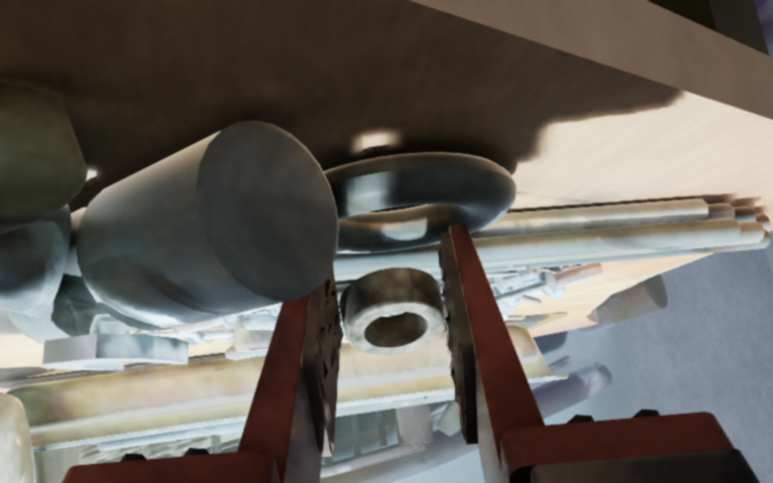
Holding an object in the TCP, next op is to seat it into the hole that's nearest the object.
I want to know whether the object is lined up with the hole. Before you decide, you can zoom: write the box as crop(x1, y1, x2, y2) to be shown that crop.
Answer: crop(240, 90, 560, 410)
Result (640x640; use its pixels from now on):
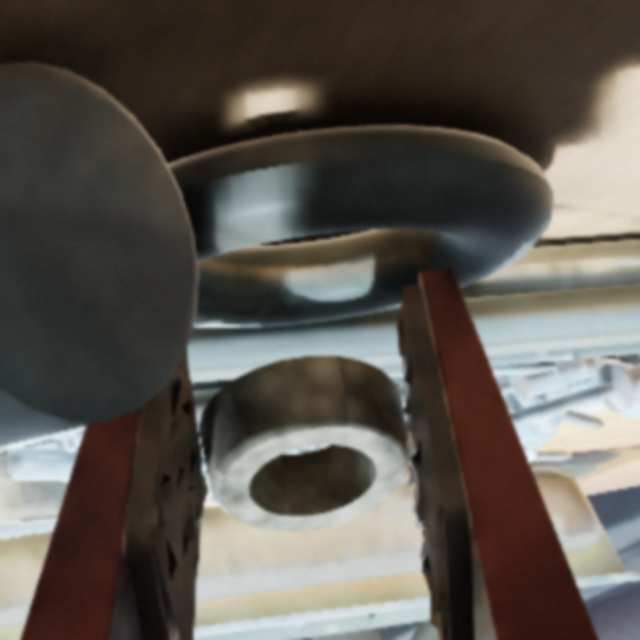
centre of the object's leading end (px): (300, 419)
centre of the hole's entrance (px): (318, 280)
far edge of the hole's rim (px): (320, 313)
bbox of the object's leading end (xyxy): [198, 355, 401, 476]
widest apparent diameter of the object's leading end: 206 px
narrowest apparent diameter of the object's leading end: 116 px
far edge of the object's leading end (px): (311, 473)
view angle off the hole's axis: 76°
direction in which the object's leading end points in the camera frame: [-0.15, -0.76, 0.63]
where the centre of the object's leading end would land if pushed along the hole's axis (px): (285, 303)
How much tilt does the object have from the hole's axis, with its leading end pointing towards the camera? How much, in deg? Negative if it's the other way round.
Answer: -26
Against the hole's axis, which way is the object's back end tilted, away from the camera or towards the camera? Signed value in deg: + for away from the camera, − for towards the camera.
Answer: -26
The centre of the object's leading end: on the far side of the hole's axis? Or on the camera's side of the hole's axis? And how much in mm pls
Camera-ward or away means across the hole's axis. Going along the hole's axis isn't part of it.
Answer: far side, 9.0 mm
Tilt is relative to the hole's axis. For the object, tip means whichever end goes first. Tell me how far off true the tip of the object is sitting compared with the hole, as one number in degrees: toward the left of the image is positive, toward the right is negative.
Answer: 3°
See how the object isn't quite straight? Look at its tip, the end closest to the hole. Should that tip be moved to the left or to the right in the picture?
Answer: Right
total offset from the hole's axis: 9.8 mm
